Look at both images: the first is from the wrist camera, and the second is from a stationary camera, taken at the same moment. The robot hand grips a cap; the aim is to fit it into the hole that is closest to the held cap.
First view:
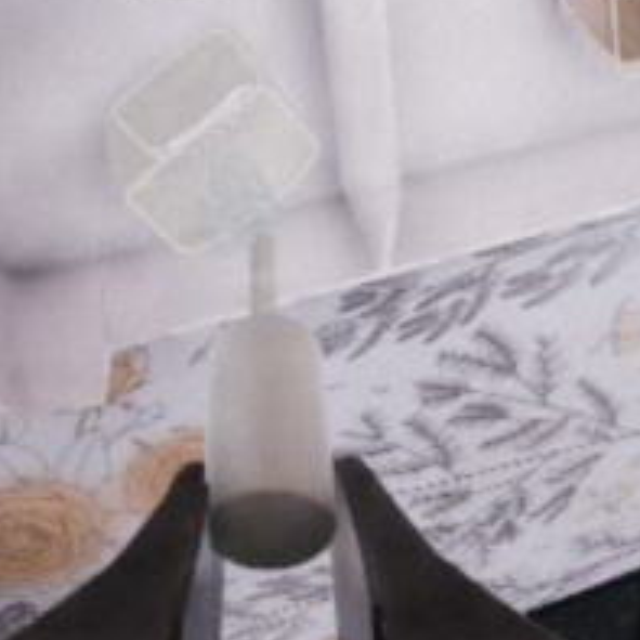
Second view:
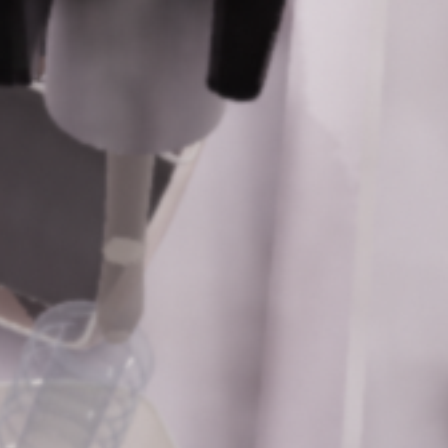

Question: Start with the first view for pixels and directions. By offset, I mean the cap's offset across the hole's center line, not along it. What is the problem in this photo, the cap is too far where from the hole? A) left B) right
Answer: B

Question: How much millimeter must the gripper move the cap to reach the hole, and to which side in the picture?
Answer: 1 mm to the left

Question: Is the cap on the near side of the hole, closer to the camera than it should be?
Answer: No

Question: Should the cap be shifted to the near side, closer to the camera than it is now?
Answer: Yes

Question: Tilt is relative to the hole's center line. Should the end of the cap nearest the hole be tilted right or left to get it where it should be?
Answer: left

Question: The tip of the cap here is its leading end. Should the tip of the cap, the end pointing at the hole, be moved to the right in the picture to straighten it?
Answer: No
